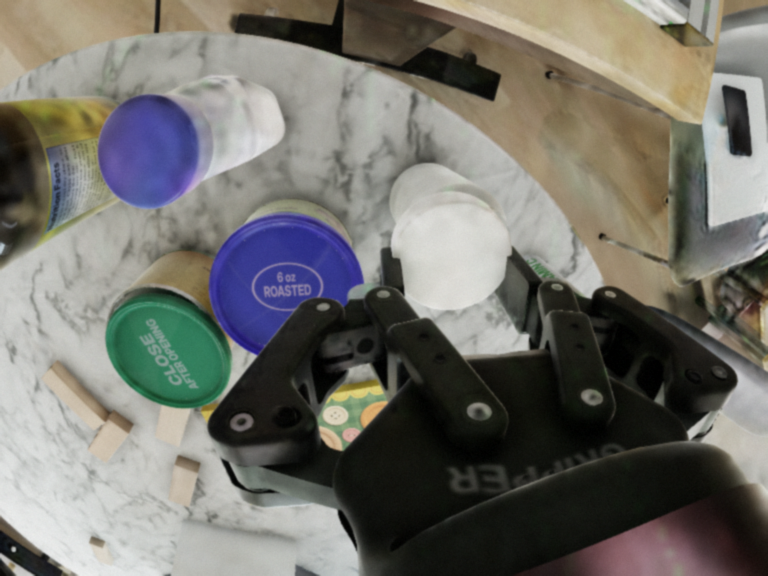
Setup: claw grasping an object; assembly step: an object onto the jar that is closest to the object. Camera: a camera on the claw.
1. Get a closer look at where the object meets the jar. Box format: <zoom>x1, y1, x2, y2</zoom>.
<zoom>330, 120, 570, 360</zoom>
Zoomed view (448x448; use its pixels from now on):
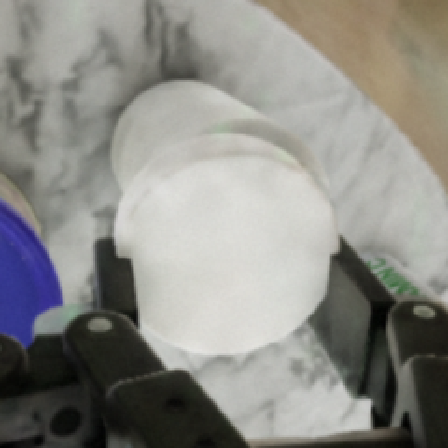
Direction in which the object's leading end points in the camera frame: [-0.04, -0.48, 0.87]
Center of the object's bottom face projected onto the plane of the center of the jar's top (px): (206, 216)
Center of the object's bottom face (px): (220, 234)
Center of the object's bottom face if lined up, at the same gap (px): (278, 254)
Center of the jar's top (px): (262, 235)
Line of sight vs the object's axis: 25°
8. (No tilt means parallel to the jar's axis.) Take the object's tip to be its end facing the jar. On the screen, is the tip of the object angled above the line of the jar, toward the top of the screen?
Yes
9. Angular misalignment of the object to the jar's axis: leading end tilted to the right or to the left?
Right
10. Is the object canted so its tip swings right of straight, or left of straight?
Right
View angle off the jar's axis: 27°
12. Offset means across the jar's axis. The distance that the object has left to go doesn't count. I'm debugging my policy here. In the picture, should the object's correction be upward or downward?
Downward
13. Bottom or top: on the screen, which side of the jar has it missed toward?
top
